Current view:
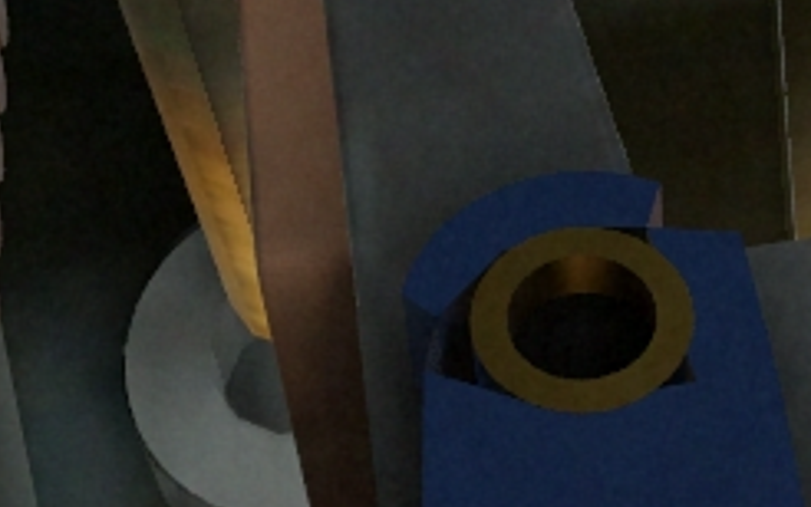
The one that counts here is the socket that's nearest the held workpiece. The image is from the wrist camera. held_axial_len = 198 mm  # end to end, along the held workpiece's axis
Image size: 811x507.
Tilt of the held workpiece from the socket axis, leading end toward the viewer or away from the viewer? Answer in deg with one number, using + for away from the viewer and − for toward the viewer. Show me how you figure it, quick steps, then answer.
Leading end at [301, 274]
30 mm back along its center line: [260, 132]
If it were straight, that would be at [261, 109]
The difference has a component of 21.5 px toward the viewer
At about 11.77 px/mm, that's 21.5 / 11.77 = 1.8 mm
Its rear end leans asin(1.8 / 30) = 3° that way, so its leading end points away from the viewer
Final answer: +3

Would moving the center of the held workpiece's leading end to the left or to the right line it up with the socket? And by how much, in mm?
Left, 2.2 mm

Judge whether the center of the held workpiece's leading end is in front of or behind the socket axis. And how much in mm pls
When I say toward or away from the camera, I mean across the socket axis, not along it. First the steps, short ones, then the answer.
Leading end at [301, 274], socket at [293, 350]
Gap along the axis ≈ 4.7 mm
Pushed straight in, it lands at [306, 296]
Its miss has a component of 48.5 px away from the viewer
Scale that way ≈ 10.82 px/mm
Offset = 48.5 / 10.82 = 4.5 mm
Final answer: Behind, 4.5 mm

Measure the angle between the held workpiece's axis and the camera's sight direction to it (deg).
21°

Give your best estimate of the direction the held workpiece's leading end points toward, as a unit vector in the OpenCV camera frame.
[0.07, 0.55, 0.83]

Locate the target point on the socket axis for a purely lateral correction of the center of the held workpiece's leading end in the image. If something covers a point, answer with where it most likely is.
[288, 328]

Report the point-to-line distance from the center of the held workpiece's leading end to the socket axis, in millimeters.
5.0 mm
